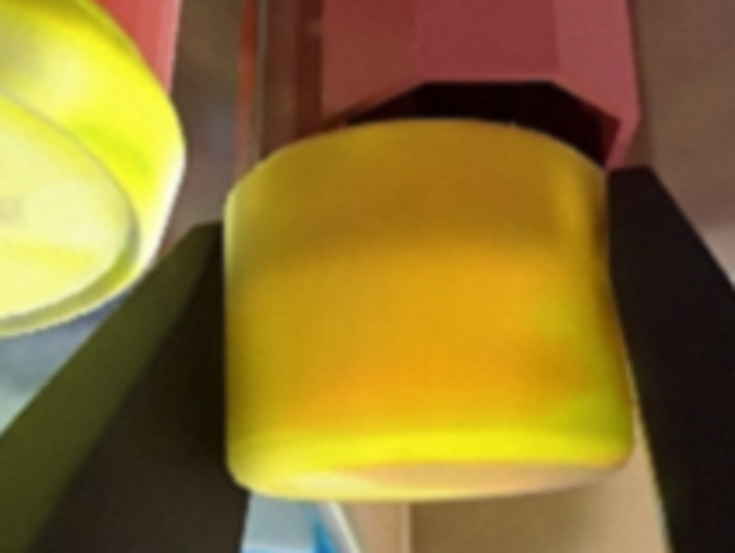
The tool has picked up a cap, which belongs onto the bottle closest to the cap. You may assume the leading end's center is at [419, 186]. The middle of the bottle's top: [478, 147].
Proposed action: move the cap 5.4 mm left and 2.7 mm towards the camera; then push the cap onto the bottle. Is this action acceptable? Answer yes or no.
No. That move goes the wrong way. Tilt the cap's back end 3° towards the camera, pivoting on its leading end. Shift the cap 5.4 mm right and 2.7 mm towards the camera. Then guide it straight on.

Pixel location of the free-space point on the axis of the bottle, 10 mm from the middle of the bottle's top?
[483, 253]

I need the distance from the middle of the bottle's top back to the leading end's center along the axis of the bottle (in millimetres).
2.4 mm

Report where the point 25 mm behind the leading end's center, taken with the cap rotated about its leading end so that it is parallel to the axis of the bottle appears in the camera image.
[426, 465]

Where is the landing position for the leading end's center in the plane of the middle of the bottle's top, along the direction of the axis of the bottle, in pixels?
[418, 161]
